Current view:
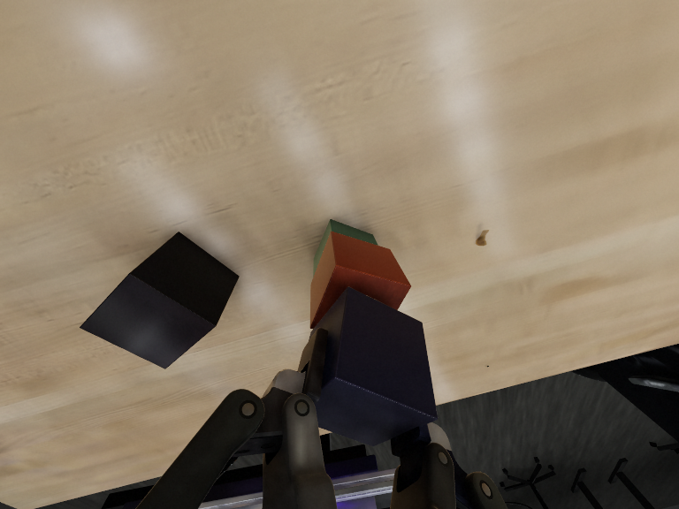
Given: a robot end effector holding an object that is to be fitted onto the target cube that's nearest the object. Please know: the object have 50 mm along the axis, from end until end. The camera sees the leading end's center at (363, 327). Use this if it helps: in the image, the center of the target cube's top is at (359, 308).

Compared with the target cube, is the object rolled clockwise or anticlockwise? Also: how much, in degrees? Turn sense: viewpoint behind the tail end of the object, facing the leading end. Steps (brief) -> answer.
Across its leading end, its midline runs from (327, 310) to (396, 342)
Matched to the target cube, that would run from (325, 313) to (399, 339)
So it's rolled about 8° clockwise
Final answer: Clockwise, 8°
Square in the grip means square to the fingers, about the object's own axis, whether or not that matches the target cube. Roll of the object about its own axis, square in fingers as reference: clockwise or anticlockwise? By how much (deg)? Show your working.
Across its leading end, its midline runs from (327, 310) to (396, 342)
Square in the fingers, that would run from (327, 311) to (397, 341)
So it's rolled about 2° clockwise
Final answer: Clockwise, 2°
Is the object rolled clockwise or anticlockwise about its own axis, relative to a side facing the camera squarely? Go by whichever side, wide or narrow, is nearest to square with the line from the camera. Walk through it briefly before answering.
Across its leading end, its midline runs from (327, 310) to (396, 342)
Square to the camera, that would run from (323, 322) to (404, 331)
So it's rolled about 29° clockwise
Final answer: Clockwise
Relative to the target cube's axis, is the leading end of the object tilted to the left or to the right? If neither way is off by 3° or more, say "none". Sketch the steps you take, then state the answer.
Leading end at (363, 327)
50 mm back along its center line: (356, 417)
If it were straight, that would be at (383, 410)
The difference has a component of 27.8 px to the left
At about 2.25 px/mm, that's 27.8 / 2.25 = 12.4 mm
Its tail end leans asin(12.4 / 50) = 14° that way, so its leading end points to the right
Final answer: Right
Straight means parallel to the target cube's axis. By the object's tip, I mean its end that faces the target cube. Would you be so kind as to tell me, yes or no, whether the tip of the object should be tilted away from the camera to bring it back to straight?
Yes
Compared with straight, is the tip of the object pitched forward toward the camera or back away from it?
The tip is pitched forward toward the camera.
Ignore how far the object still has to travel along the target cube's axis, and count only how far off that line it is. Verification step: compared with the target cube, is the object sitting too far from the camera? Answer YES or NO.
YES
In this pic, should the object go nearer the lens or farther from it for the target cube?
Nearer
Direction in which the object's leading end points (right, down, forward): [0.13, -0.59, 0.79]
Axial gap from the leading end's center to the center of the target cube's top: 9.4 mm
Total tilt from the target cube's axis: 15°
